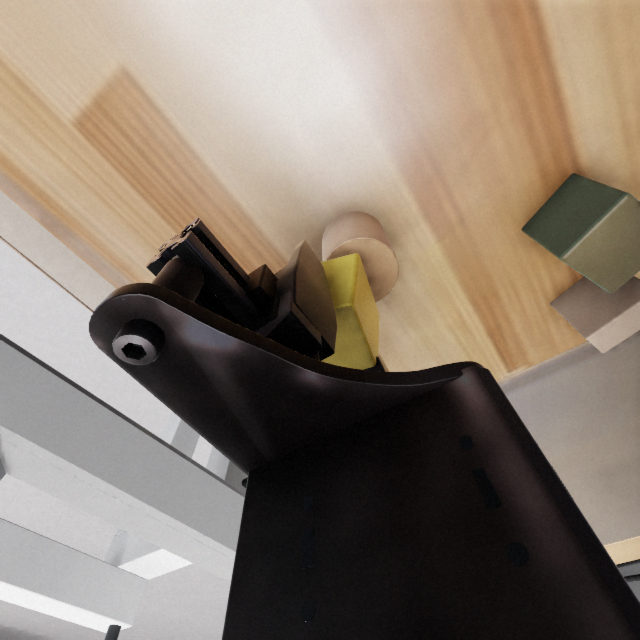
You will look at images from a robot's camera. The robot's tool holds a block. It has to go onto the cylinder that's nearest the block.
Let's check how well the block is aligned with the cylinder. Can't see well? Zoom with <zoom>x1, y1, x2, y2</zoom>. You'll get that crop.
<zoom>230, 130, 470, 370</zoom>
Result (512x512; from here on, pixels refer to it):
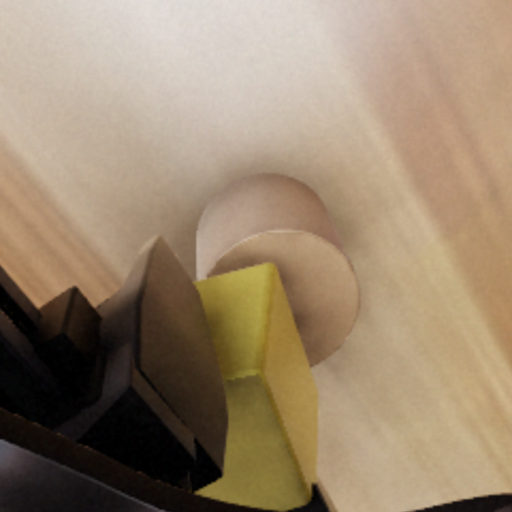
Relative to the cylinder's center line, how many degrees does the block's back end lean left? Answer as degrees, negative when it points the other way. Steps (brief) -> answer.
Leading end at x=214, y=349
10 mm back along its center line: x=207, y=385
If it were straight, that would be at x=217, y=381
The difference has a component of 10.5 px left
At about 6.3 px/mm, that's 10.5 / 6.3 = 1.7 mm
Its back end leans asin(1.7 / 10) = 10° that way, so its leading end points right
So: 10
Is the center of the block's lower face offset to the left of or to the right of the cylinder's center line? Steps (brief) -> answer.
Leading end at x=214, y=349, cylinder at x=279, y=308
Gap along the axis ≈ 5.8 mm
Pushed straight on, it lands at x=213, y=332
Its miss has a component of 68.5 px left
Scale that way ≈ 5.78 px/mm
Offset = 68.5 / 5.78 = 11.9 mm
So: Left
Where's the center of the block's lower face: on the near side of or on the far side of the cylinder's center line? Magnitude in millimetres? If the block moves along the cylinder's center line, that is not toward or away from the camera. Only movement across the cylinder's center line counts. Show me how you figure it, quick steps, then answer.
Leading end at x=214, y=349, cylinder at x=279, y=308
Gap along the axis ≈ 5.8 mm
Pushed straight on, it lands at x=213, y=332
Its miss has a component of 14.0 px to the far side
Scale that way ≈ 5.09 px/mm
Offset = 14.0 / 5.09 = 2.8 mm
So: 2.8 mm to the far side
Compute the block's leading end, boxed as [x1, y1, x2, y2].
[104, 257, 320, 423]
